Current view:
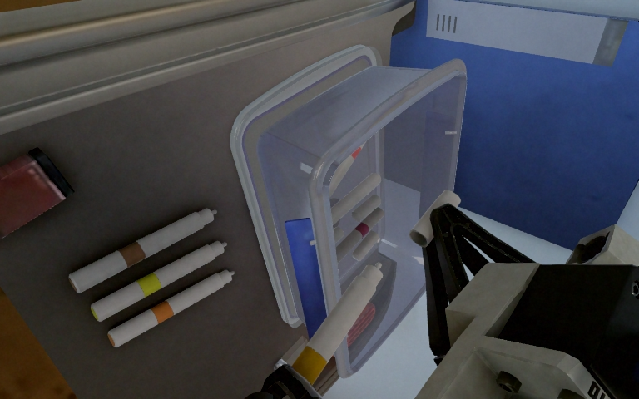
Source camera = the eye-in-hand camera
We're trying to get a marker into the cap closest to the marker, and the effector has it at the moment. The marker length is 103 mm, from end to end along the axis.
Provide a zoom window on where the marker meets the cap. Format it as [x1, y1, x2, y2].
[300, 190, 440, 330]
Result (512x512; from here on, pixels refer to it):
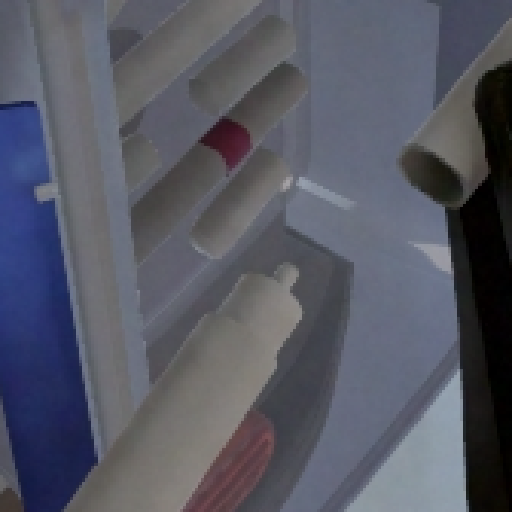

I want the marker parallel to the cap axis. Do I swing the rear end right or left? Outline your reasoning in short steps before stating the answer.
Leading end at [292, 266]
30 mm back along its center line: [184, 423]
If it were straight, that would be at [167, 417]
The difference has a component of 16.6 px right
At about 7.34 px/mm, that's 16.6 / 7.34 = 2.3 mm
Its rear end leans asin(2.3 / 30) = 4° that way, so its leading end points left
Answer: Left

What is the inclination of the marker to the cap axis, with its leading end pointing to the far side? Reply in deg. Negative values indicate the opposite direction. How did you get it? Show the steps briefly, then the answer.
Leading end at [292, 266]
30 mm back along its center line: [184, 423]
If it were straight, that would be at [167, 417]
The difference has a component of 5.0 px to the near side
At about 2.09 px/mm, that's 5.0 / 2.09 = 2.4 mm
Its rear end leans asin(2.4 / 30) = 5° that way, so its leading end points to the far side
Answer: 5

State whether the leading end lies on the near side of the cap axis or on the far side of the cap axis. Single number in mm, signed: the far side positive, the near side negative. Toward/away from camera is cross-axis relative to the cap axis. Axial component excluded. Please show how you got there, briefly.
Leading end at [292, 266], cap at [432, 176]
Gap along the axis ≈ 28.2 mm
Pushed straight in, it lands at [398, 139]
Its miss has a component of 7.7 px to the near side
Scale that way ≈ 3.18 px/mm
Offset = 7.7 / 3.18 = 2.4 mm
Answer: -2.4

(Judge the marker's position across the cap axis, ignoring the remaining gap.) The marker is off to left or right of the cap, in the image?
Left

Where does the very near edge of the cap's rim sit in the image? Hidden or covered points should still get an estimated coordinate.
[444, 163]

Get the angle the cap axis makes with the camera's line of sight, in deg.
60°

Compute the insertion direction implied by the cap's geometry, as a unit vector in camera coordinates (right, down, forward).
[0.65, -0.64, 0.42]

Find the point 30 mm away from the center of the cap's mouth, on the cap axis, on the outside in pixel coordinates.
[322, 314]

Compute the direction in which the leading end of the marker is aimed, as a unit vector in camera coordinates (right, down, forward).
[0.58, -0.65, 0.50]

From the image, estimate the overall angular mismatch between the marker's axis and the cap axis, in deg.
6°
